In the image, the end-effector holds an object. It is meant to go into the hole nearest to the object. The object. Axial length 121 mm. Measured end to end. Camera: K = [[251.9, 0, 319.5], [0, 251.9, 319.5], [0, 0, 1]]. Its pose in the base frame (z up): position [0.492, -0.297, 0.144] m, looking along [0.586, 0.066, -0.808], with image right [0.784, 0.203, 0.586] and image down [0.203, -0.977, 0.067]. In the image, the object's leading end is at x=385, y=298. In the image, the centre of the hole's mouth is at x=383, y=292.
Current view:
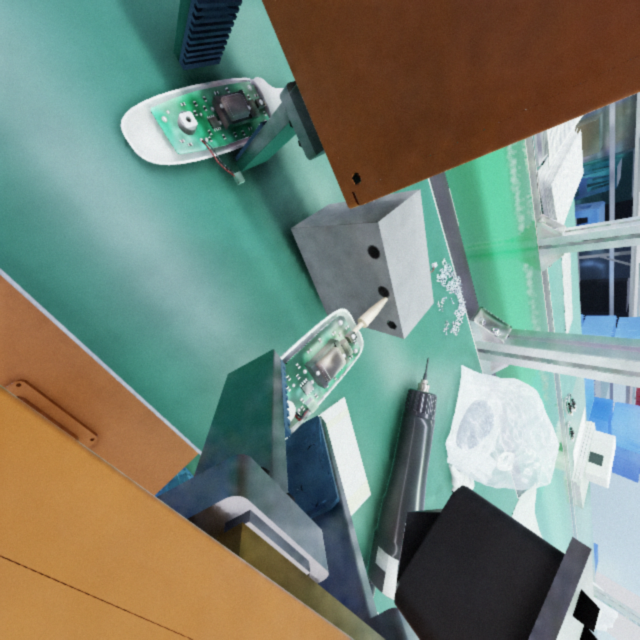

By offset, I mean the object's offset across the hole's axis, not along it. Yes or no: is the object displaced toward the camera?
No
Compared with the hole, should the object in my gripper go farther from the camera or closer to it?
It should go closer to the camera.
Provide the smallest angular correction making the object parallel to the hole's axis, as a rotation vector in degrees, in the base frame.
[0, 0, 0]
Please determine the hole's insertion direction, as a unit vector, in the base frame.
[0.65, 0.76, 0.00]
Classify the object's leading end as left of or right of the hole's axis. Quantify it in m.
0.004 m right
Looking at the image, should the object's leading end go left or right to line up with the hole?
left
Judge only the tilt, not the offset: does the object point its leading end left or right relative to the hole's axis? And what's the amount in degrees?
0 degrees
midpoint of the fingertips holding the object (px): x=280, y=402
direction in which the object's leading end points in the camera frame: [0.66, -0.61, 0.44]
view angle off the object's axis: 50 degrees
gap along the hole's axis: 0.001 m
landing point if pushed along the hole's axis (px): x=387, y=297
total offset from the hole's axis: 0.004 m
